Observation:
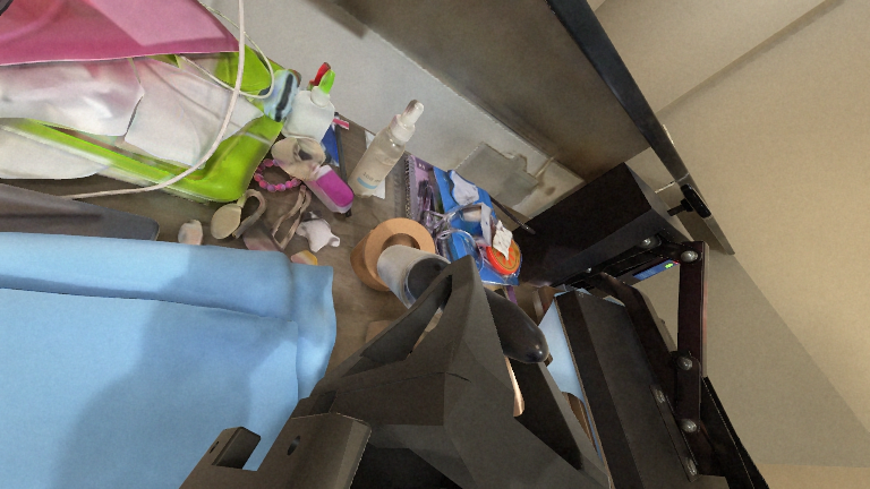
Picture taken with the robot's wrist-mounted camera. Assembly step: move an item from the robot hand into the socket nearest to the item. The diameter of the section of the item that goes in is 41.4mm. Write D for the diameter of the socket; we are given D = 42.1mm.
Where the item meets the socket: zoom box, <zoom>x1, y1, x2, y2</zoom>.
<zoom>320, 200, 440, 320</zoom>
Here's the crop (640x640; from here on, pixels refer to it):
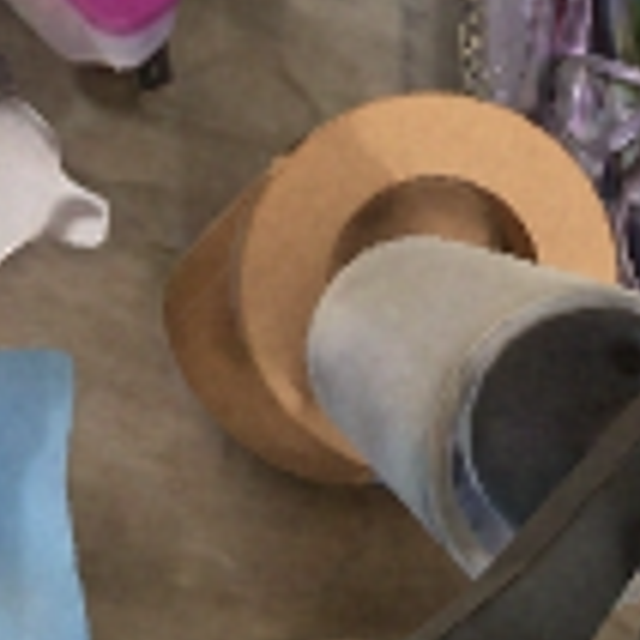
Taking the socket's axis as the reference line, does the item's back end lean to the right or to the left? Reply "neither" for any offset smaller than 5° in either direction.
neither
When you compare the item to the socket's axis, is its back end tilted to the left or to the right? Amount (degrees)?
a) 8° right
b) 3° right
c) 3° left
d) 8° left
b
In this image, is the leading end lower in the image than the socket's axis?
Yes
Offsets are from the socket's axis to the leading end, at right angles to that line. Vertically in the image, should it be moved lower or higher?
Higher
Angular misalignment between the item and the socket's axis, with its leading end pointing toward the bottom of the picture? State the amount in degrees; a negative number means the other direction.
-4
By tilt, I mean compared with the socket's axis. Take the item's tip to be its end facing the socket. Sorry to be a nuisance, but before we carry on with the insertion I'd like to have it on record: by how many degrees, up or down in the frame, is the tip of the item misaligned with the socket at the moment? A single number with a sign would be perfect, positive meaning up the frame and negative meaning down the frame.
+4°
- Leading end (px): (418, 346)
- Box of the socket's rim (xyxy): [327, 175, 540, 393]
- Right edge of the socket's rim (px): (542, 282)
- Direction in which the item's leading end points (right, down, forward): [-0.35, -0.09, 0.93]
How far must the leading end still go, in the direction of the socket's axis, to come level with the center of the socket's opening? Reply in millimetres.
Unclear when looking along the axis: probably 1 to 30 mm. A side view would help.
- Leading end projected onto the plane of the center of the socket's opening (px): (407, 340)
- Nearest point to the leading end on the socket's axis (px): (448, 288)
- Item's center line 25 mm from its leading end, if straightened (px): (443, 361)
